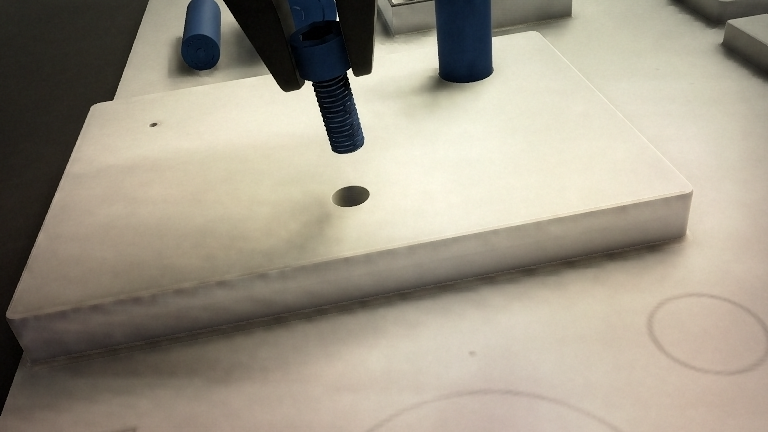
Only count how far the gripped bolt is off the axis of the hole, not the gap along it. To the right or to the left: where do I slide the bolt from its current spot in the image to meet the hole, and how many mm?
To the left, 1.4 mm

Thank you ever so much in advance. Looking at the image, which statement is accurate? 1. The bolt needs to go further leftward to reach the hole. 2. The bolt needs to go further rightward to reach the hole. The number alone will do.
1

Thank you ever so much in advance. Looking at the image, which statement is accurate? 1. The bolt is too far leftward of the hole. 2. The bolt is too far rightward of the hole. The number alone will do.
2

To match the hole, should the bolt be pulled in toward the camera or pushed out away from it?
Pulled in

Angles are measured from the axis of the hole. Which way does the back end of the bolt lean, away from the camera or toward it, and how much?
Toward the camera, 3.1 degrees.

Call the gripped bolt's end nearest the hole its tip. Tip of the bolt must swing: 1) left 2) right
1

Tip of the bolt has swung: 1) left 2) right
2

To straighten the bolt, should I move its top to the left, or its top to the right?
Top to the right
